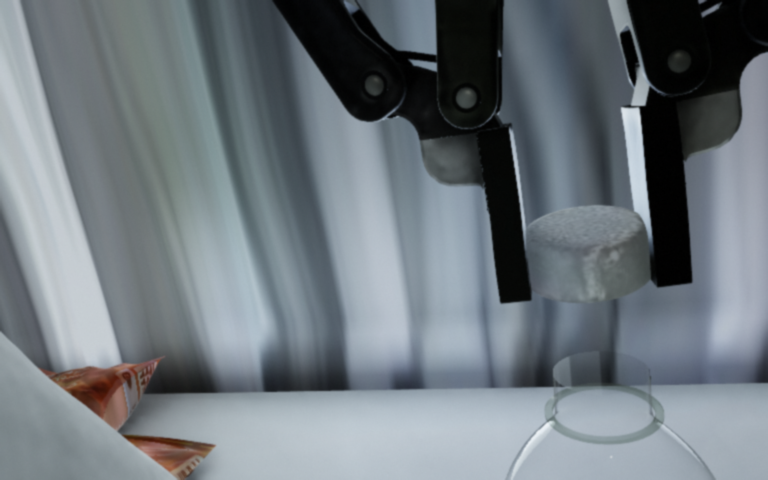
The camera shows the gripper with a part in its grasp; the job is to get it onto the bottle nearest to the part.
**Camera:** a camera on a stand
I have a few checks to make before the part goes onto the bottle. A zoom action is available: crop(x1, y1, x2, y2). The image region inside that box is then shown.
crop(490, 160, 760, 430)
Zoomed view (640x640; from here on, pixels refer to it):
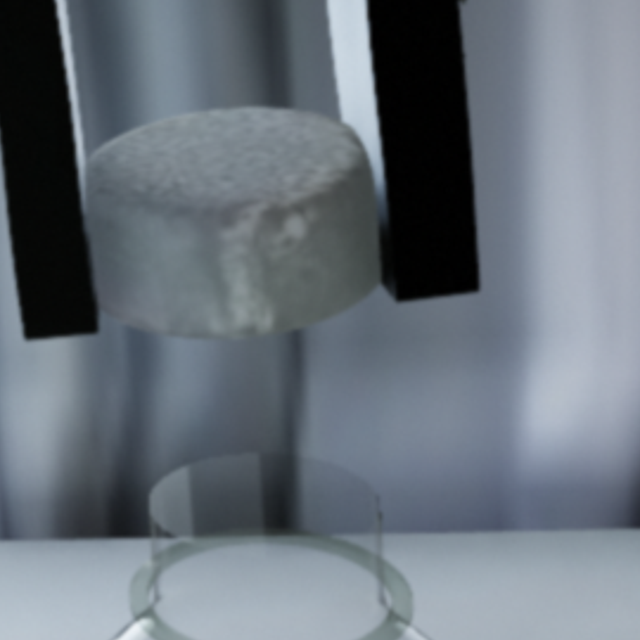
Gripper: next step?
Tilt the part's tail end 2° right and 7° away from the camera, pivoting on its lower end. Move the part 1.3 mm right and 1.5 mm away from the camera. Then slide it straight on.
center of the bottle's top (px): (261, 501)
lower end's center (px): (232, 269)
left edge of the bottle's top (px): (147, 501)
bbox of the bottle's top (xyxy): [148, 453, 379, 556]
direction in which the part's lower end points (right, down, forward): [0.21, 0.91, 0.36]
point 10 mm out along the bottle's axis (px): (255, 410)
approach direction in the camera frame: [0.14, 0.96, 0.26]
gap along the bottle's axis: 25.5 mm
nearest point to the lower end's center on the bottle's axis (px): (246, 263)
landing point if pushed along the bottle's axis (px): (248, 508)
